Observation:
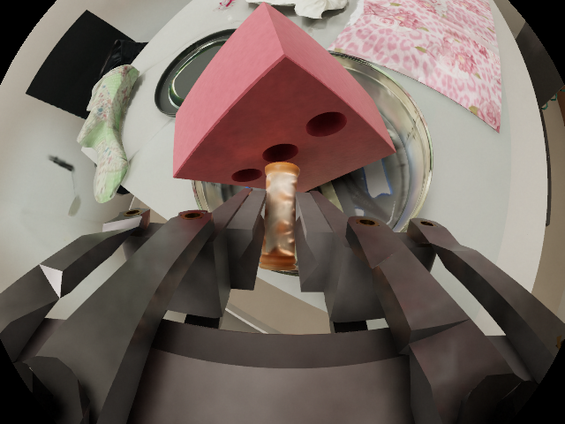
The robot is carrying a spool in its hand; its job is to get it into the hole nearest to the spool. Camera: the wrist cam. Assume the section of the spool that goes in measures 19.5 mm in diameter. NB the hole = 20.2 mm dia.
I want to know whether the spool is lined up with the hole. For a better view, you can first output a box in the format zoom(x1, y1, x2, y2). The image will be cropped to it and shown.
zoom(180, 90, 400, 310)
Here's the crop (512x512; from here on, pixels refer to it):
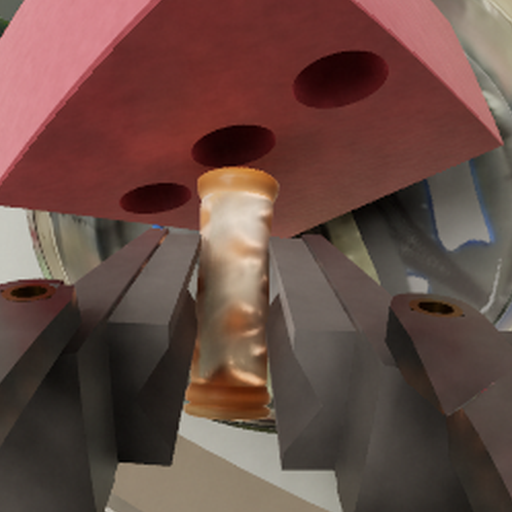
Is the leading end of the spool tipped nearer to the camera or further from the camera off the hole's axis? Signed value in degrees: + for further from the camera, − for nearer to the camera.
-3
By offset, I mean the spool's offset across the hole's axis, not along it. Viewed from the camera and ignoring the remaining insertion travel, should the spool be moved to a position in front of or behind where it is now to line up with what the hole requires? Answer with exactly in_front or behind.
in_front
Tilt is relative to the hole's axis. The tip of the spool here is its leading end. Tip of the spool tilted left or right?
Right
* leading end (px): [238, 181]
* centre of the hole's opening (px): [233, 147]
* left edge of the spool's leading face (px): [198, 181]
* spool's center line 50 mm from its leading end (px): [228, 392]
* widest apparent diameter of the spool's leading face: 81 px
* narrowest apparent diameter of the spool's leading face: 28 px
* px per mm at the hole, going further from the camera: 2.0
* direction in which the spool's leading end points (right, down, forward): [0.05, -0.99, 0.15]
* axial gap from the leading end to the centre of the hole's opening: 6 mm
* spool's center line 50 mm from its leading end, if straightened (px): [278, 389]
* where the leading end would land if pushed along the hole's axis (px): [233, 159]
